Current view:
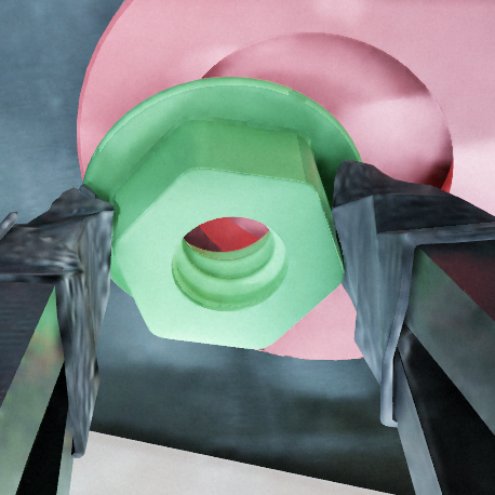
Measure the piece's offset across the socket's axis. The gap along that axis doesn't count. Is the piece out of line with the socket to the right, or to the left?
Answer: left
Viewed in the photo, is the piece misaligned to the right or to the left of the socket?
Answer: Left
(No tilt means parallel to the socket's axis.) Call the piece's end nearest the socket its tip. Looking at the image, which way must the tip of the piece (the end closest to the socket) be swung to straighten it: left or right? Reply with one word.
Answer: right
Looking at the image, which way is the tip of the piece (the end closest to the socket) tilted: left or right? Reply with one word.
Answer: left
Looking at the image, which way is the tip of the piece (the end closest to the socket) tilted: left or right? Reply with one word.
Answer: left
